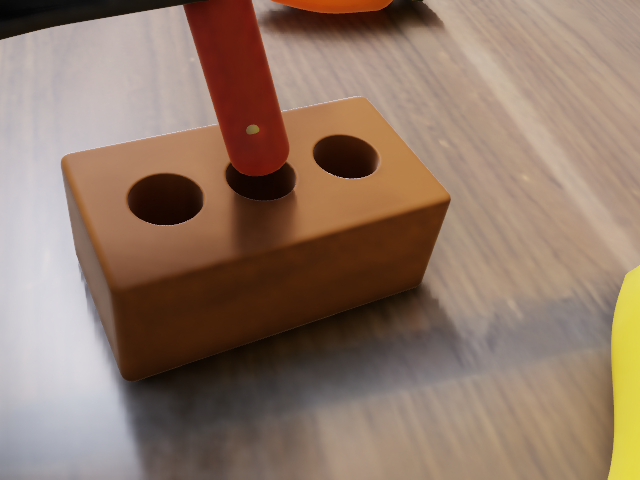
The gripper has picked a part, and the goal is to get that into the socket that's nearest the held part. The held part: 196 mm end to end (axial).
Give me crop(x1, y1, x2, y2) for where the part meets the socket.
crop(70, 0, 410, 340)
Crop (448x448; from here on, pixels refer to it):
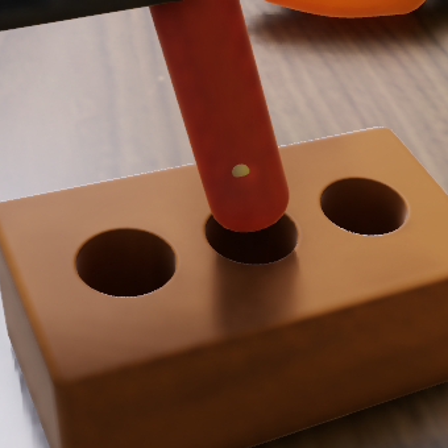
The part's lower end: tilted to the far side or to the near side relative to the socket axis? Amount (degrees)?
6 degrees to the far side
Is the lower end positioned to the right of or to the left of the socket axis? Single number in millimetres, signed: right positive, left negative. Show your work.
Lower end at (254, 216), socket at (252, 232)
Gap along the axis ≈ 4.8 mm
Pushed straight in, it lands at (253, 233)
Its miss has a component of 1.1 px right
Scale that way ≈ 4.66 px/mm
Offset = 1.1 / 4.66 = 0.2 mm
Final answer: 0.2
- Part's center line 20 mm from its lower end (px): (234, 145)
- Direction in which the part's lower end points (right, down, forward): [0.13, 0.61, 0.78]
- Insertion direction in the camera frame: [-0.12, 0.68, 0.72]
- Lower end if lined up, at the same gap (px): (253, 215)
